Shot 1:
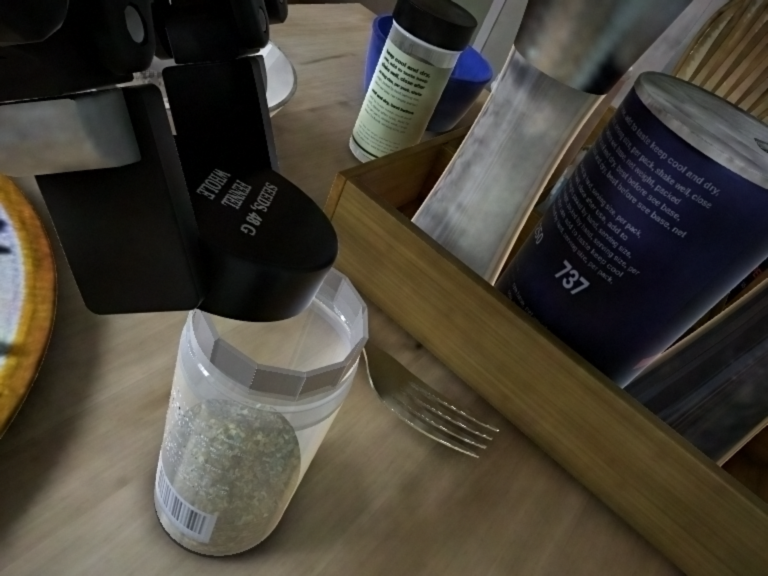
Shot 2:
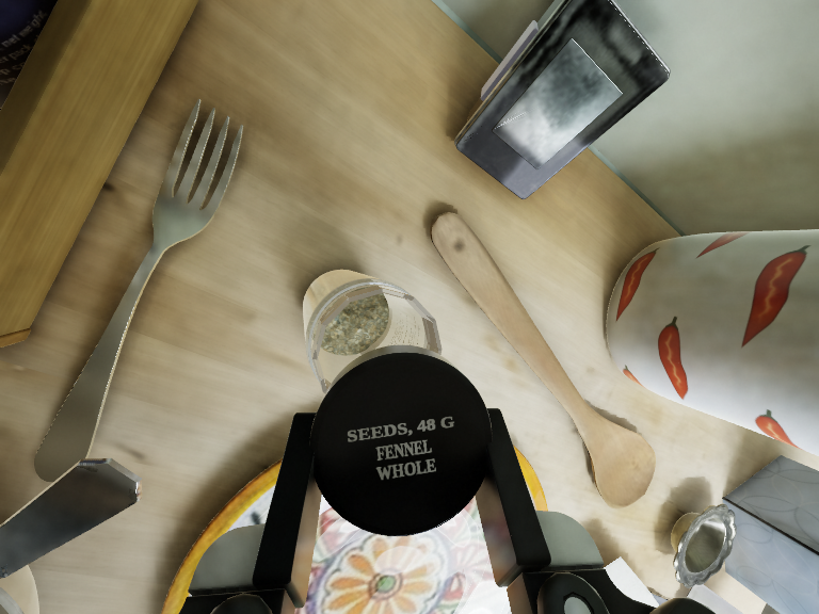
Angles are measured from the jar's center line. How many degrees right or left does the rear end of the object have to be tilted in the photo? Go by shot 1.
10° left.
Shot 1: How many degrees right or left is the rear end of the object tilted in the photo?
10° right.
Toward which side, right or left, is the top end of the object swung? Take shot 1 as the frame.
right
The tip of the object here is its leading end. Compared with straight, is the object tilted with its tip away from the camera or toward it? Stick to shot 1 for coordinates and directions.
It's tilted with its tip toward the camera.
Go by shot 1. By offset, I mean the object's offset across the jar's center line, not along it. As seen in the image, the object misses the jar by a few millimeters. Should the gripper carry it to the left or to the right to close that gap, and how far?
To the right, 18.7 mm
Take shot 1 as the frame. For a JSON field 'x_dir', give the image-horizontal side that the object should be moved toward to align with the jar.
right
